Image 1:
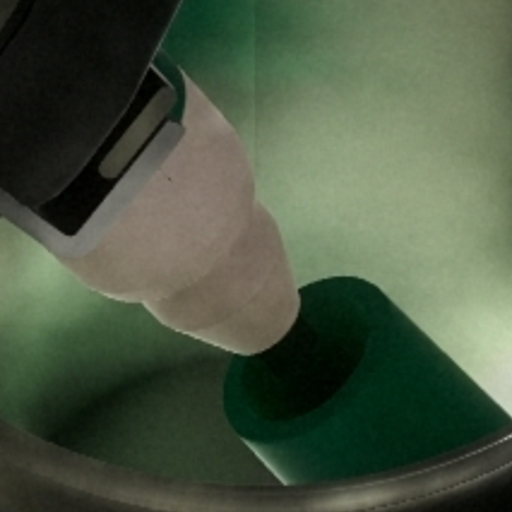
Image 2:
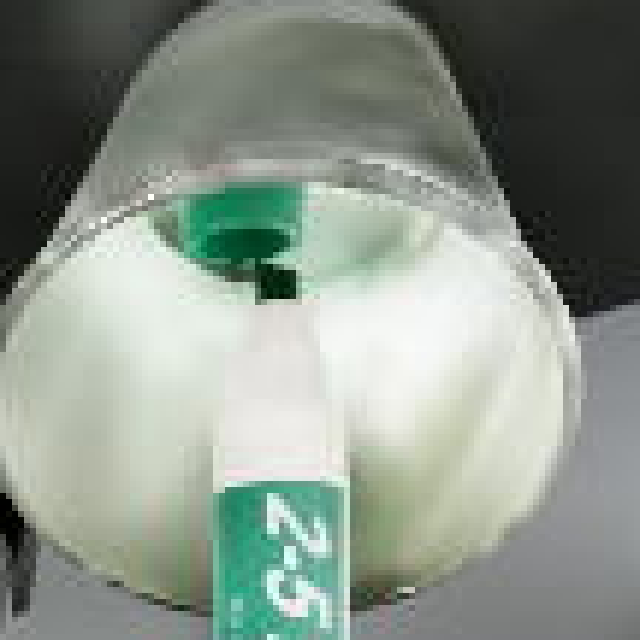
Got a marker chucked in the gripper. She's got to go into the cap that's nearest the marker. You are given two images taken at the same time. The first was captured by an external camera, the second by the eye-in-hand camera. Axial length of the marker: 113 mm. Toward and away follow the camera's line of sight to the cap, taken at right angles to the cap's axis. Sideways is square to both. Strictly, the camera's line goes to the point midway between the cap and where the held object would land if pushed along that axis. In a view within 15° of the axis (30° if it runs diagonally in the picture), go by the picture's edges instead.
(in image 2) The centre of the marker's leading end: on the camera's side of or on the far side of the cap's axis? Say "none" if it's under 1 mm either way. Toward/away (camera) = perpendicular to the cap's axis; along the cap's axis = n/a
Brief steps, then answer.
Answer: Image 2: leading end at (273, 261), cap at (244, 244)
Image 1: leading end at (306, 359), cap at (304, 357)
Let g be the gap along the axis, d the offset away from image 2's camera, and s the offset to the right in image 2
s ≈ 3.8 mm
In image 2 it looks 2.3 mm out along the axis: 0.93 g + 0.36 d = 2.3
In image 1 it looks 0.0 mm across the axis (right is positive): -0.69 d - 0.72 s = 0.0
Solving: g = 4.0 mm, d = -4.0 mm
Answer: camera's side
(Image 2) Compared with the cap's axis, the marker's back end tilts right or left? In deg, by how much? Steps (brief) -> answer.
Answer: Leading end at (273, 261)
30 mm back along its center line: (273, 490)
If it were straight, that would be at (270, 492)
The difference has a component of 3.0 px right
At about 7.84 px/mm, that's 3.0 / 7.84 = 0.4 mm
Its back end leans asin(0.4 / 30) = 1° that way, so its leading end points left
Answer: right, 1 degree
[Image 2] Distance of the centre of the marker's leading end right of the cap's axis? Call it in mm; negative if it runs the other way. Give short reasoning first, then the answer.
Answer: Leading end at (273, 261), cap at (244, 244)
Gap along the axis ≈ 4.0 mm
Pushed straight in, it lands at (273, 231)
Its miss has a component of 29.2 px right
Scale that way ≈ 7.74 px/mm
Offset = 29.2 / 7.74 = 3.8 mm
Answer: 3.8
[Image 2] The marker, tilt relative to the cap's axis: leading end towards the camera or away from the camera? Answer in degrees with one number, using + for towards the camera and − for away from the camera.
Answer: -2
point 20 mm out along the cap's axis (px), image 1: (163, 212)
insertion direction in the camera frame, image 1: [0.55, 0.54, 0.64]
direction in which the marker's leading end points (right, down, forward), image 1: [0.53, 0.53, 0.66]
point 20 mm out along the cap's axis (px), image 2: (242, 394)
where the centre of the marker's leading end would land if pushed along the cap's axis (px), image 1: (333, 387)
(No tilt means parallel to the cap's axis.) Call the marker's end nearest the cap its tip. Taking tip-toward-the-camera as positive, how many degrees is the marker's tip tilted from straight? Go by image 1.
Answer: -2 degrees
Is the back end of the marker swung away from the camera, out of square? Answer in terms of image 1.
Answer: No
